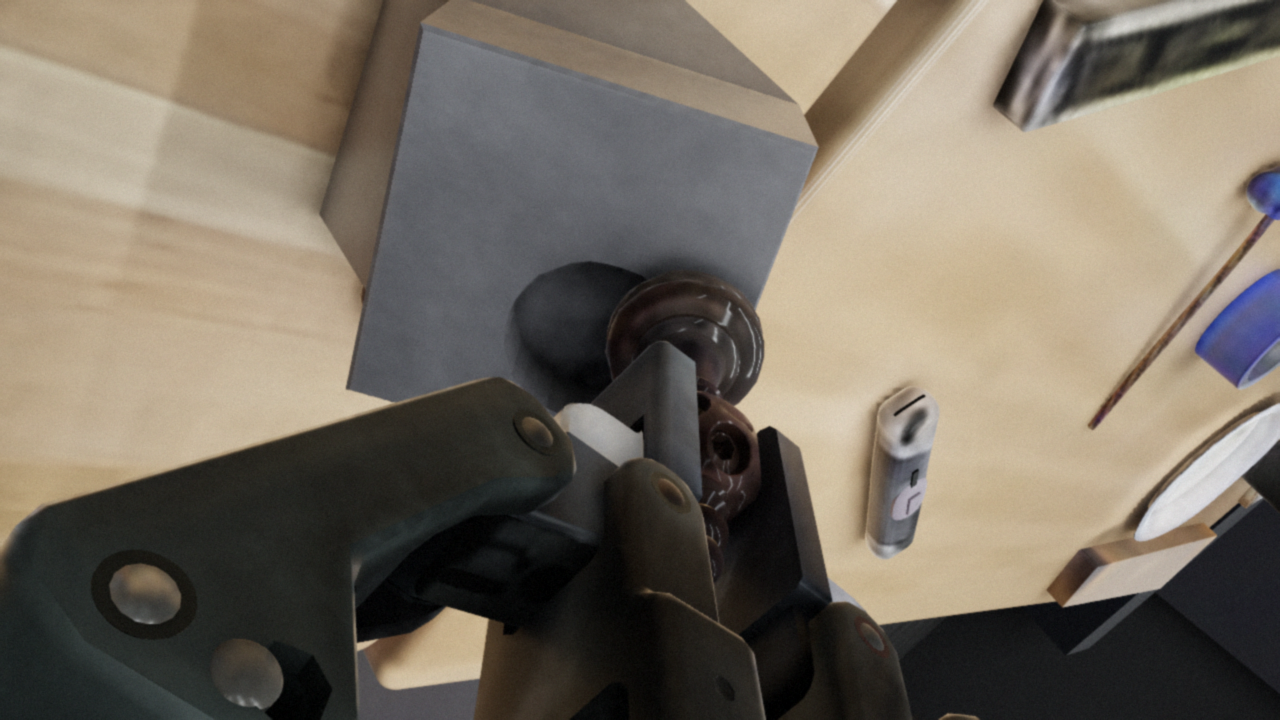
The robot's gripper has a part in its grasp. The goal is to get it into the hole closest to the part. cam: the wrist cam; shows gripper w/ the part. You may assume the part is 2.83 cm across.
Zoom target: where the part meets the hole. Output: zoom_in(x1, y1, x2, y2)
zoom_in(390, 0, 1090, 700)
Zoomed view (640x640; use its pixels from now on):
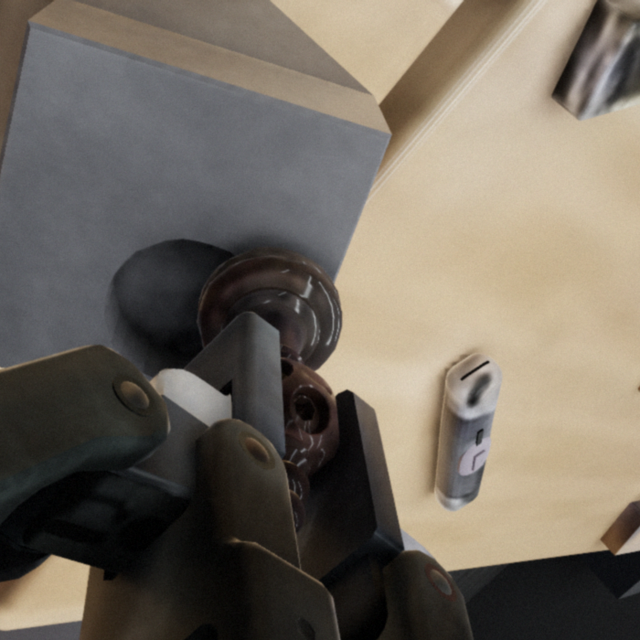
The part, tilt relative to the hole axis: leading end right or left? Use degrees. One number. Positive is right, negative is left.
0
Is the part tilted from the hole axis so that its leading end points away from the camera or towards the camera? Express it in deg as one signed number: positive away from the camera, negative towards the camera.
-1
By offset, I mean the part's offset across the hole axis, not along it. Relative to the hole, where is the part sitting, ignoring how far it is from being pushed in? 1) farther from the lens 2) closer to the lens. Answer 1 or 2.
2
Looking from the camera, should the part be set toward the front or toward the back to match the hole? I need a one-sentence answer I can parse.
It should be set toward the back.
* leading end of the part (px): (269, 309)
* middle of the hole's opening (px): (184, 314)
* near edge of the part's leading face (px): (275, 243)
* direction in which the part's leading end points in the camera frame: [0.03, -0.46, 0.89]
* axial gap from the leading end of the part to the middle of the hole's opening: 3.0 mm
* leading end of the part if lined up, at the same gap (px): (183, 321)
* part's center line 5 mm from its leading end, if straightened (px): (269, 320)
